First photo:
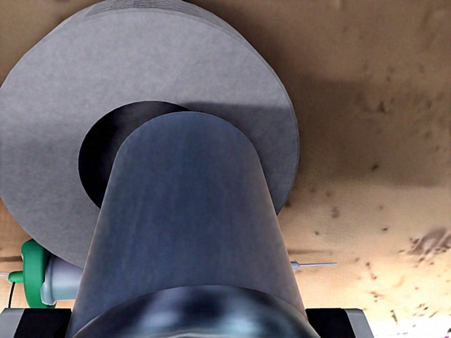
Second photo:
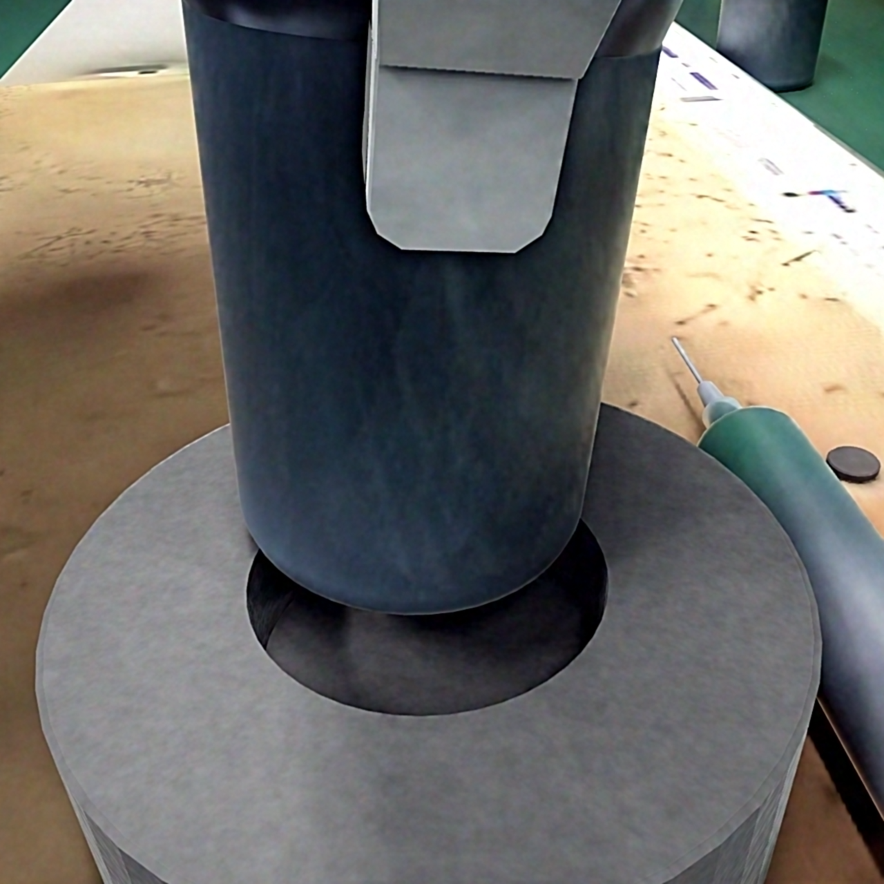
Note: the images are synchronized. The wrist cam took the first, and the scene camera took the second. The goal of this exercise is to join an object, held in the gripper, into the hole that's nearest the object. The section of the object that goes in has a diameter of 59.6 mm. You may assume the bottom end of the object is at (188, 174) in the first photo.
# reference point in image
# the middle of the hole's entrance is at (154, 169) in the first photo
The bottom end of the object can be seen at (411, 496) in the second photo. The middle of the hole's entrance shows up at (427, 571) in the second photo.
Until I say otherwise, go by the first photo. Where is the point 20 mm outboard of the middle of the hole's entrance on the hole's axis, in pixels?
(154, 195)
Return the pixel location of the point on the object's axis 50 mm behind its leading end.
(189, 264)
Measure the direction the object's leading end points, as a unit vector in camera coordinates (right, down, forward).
[-0.09, -0.54, 0.83]
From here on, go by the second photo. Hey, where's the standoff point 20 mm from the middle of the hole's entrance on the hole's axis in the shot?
(422, 477)
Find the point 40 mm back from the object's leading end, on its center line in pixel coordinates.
(417, 298)
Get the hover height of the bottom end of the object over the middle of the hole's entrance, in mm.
5.6 mm
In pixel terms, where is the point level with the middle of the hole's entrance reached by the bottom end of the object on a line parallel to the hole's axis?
(413, 520)
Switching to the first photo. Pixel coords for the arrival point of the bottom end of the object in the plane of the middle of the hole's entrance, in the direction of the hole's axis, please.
(187, 167)
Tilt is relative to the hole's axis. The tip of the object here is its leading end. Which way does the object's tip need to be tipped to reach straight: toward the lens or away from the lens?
Away from the lens, by 3.4°.
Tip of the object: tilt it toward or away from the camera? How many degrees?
Away, 3.4°
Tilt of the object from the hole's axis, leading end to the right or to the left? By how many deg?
Right, 3.8°
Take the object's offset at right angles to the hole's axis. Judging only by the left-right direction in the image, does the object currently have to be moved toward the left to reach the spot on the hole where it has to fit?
Yes
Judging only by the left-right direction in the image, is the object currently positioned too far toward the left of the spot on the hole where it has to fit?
No
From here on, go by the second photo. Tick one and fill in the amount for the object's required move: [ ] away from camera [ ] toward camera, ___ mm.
Toward camera, 13.7 mm
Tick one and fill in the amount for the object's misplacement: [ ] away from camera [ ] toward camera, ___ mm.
Away from camera, 13.7 mm
